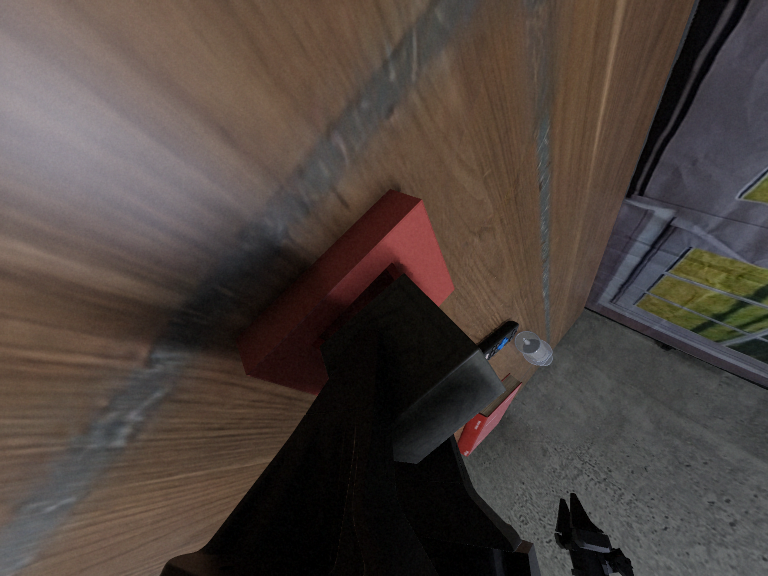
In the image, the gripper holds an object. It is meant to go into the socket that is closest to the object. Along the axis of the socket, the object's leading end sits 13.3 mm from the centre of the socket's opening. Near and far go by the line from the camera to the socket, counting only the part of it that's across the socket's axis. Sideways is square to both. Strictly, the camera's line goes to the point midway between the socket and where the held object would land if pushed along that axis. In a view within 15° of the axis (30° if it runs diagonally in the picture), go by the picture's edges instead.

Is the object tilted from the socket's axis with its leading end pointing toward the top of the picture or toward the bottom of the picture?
up
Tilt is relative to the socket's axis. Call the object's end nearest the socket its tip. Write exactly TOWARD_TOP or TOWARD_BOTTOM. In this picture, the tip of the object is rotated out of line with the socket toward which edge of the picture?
TOWARD_TOP
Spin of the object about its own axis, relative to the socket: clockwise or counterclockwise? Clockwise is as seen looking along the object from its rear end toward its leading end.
counterclockwise
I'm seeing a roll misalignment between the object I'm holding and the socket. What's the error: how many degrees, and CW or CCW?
3° CCW
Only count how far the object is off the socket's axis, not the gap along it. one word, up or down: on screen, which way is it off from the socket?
up
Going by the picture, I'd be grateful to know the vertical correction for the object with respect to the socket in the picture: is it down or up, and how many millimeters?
Down, 1 mm
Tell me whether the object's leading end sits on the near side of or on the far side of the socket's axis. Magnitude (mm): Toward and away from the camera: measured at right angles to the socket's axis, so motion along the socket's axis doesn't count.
6 mm to the near side
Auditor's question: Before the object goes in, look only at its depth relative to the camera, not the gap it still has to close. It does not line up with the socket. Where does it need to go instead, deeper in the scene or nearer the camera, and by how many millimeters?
Deeper in the scene, 6 mm
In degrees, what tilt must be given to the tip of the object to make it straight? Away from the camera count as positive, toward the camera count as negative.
-7°
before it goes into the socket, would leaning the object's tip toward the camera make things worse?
no
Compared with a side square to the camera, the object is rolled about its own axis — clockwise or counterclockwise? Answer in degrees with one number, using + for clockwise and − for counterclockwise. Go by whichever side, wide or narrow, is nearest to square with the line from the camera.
-11
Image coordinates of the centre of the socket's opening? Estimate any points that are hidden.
(376, 324)
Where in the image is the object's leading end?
(387, 331)
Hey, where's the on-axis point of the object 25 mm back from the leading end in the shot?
(409, 365)
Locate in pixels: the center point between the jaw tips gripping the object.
(396, 353)
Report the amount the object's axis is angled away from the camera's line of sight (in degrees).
51
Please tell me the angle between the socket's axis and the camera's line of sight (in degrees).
54
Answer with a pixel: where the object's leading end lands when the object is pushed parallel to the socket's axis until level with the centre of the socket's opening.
(373, 318)
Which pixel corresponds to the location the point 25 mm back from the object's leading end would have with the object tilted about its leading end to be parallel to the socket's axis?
(417, 361)
